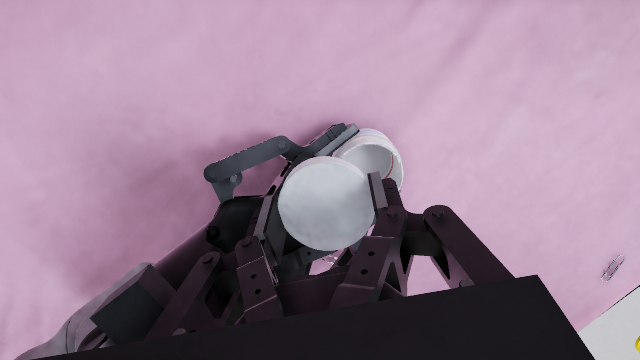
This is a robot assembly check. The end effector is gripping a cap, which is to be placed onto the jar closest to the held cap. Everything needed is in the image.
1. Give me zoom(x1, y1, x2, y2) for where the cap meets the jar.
zoom(200, 40, 440, 280)
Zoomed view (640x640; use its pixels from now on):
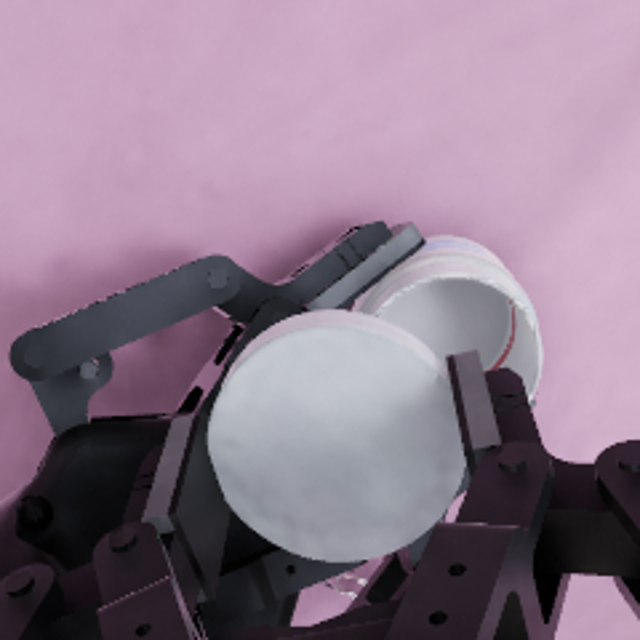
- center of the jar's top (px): (448, 363)
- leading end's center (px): (338, 425)
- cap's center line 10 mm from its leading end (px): (335, 444)
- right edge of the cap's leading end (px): (462, 413)
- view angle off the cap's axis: 24°
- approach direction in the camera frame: [0.04, -0.29, 0.96]
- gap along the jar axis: 27 mm
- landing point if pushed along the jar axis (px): (340, 388)
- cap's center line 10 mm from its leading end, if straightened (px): (337, 441)
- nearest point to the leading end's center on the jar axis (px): (459, 398)
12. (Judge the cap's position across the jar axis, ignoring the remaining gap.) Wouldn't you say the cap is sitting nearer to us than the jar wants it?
No
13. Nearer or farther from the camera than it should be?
farther
